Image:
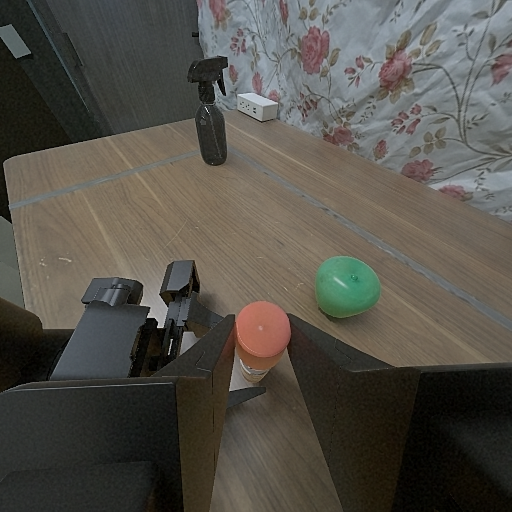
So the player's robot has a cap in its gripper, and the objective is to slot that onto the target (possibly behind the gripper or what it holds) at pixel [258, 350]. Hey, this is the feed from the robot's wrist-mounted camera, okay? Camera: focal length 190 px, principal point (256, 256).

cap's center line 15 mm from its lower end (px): (261, 333)

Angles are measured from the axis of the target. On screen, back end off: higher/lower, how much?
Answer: Higher, 5°

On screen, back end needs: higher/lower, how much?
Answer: Lower, 5°

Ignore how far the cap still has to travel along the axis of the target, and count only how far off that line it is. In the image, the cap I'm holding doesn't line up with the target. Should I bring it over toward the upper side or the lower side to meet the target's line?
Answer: upper

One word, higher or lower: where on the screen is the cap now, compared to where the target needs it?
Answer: lower
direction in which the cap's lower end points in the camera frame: [-0.05, 0.67, 0.74]
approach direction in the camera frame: [-0.05, 0.60, 0.80]
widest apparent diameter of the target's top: 39 px
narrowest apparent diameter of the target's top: 35 px

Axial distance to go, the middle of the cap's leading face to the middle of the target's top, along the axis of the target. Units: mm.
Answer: Unclear when looking along the axis: about 16 to 32 mm. A side view would settle it.
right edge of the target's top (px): (275, 350)
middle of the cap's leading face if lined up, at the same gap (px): (261, 340)
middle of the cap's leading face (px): (259, 342)
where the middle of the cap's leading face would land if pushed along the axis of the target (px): (257, 353)
